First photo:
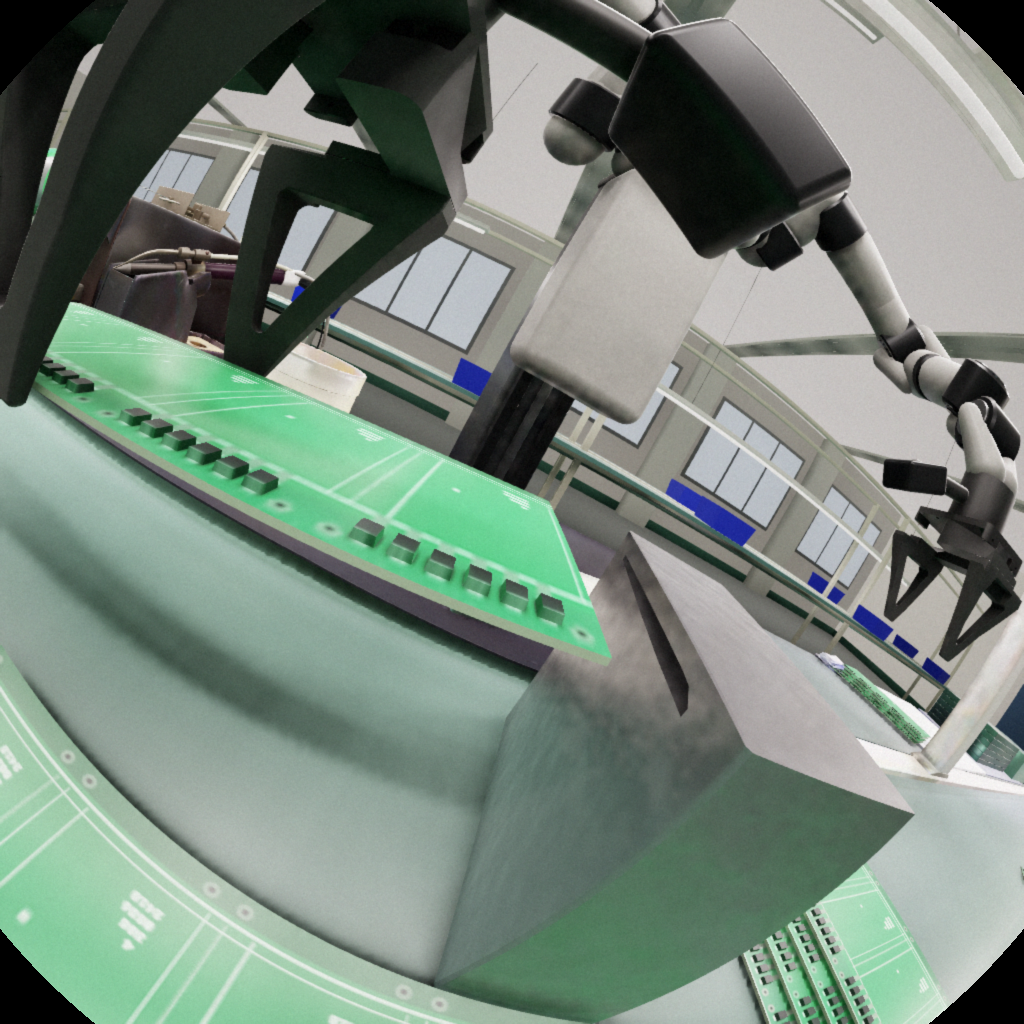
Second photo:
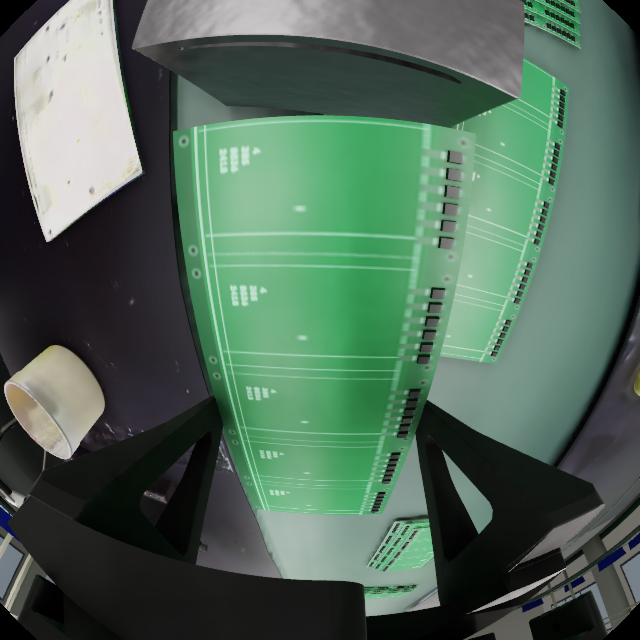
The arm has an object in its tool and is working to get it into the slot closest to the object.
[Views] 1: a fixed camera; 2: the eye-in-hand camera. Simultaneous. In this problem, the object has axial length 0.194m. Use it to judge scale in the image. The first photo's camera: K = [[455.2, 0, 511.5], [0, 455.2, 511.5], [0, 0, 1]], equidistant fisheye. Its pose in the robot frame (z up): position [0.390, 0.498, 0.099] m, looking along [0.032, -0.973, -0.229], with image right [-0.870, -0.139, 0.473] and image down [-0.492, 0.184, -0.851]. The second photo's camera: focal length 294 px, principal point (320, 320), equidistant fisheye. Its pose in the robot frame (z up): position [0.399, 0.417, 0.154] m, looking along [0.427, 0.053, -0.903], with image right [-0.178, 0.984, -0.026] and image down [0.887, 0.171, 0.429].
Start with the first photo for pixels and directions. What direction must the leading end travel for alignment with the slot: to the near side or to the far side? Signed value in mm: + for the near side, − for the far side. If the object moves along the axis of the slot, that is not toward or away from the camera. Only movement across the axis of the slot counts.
-6.6
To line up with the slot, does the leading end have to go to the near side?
No
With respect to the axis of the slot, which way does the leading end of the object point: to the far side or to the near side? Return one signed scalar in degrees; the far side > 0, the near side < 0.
8
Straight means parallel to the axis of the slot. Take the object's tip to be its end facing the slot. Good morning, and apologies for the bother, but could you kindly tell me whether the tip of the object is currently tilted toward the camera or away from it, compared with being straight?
Away
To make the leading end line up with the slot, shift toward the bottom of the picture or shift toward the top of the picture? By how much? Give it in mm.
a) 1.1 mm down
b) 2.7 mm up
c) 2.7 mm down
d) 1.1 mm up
c
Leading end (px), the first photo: (566, 548)
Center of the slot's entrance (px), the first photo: (643, 607)
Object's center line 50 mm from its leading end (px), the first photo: (332, 446)
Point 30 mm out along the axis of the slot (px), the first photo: (523, 540)
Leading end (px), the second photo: (321, 116)
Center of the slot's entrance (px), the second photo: (315, 47)
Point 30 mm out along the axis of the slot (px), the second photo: (295, 144)
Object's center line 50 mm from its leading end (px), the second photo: (319, 298)
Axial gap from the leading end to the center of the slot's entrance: 22.0 mm
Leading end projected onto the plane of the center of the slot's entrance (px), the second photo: (337, 43)
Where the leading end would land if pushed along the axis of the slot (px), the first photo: (659, 600)
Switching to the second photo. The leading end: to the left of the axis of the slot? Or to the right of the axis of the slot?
Right
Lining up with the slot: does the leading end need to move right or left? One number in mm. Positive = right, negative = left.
-5.2
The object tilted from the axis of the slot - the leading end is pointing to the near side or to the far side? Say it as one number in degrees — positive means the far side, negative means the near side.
-3
